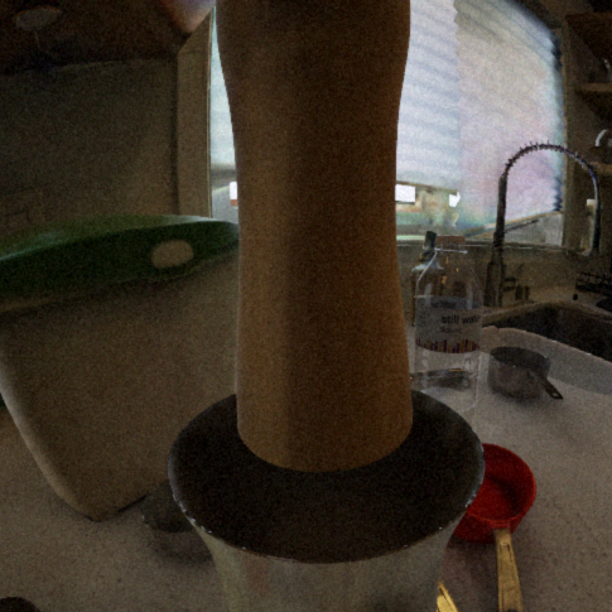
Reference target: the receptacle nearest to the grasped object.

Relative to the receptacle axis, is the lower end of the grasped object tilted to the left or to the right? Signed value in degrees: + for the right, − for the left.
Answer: 1

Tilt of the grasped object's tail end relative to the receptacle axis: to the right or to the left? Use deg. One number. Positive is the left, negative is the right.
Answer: 1

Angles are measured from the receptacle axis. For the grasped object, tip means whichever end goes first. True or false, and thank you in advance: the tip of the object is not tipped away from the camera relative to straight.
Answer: False

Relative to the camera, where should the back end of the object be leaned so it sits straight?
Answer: Away from the camera
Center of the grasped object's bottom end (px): (325, 421)
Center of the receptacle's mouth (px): (325, 441)
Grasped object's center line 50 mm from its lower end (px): (315, 207)
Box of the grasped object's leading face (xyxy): [240, 384, 410, 476]
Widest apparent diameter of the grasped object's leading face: 170 px
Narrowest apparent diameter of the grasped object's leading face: 92 px
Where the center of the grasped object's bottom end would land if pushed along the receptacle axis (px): (325, 441)
